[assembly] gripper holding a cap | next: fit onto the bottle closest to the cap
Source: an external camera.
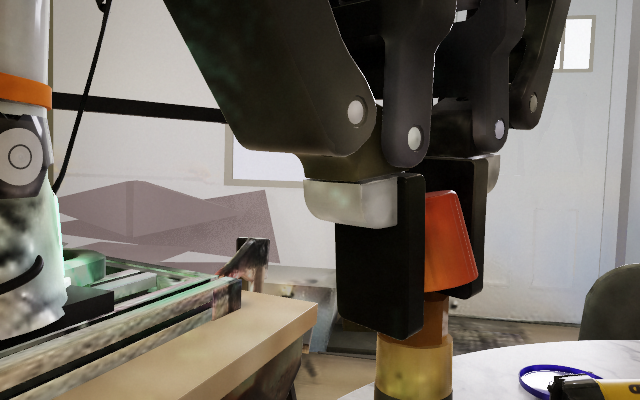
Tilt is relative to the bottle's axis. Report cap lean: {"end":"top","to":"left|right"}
{"end":"top","to":"left"}
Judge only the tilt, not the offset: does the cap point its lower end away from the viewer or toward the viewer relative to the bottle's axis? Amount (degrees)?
Toward, 0.2°
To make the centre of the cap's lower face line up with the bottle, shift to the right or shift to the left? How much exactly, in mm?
Left, 4.1 mm
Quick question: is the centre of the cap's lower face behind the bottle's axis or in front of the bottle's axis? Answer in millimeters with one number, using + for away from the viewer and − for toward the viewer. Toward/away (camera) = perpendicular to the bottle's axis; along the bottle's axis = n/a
-12.1
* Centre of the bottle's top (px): [413, 293]
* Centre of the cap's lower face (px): [429, 281]
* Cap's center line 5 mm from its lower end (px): [426, 261]
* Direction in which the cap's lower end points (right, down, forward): [0.17, 0.99, 0.02]
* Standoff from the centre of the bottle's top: 6.4 mm
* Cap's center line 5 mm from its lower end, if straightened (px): [430, 261]
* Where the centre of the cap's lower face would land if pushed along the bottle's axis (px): [428, 306]
